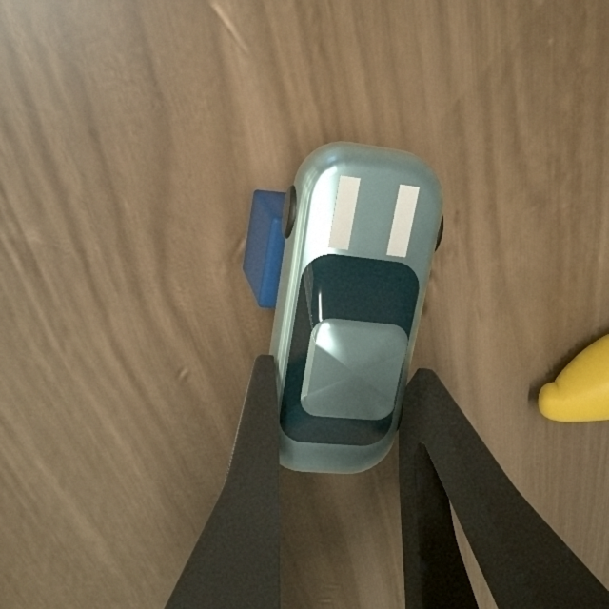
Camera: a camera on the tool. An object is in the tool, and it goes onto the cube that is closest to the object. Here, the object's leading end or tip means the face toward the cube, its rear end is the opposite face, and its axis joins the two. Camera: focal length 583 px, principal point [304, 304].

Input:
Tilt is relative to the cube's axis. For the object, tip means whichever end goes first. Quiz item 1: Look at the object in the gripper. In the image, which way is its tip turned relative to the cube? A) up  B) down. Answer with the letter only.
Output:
B
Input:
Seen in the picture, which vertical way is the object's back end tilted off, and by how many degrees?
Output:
Up, 12°
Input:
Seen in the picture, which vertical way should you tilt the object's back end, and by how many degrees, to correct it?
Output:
Down, 12°
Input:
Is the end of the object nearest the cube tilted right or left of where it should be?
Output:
right
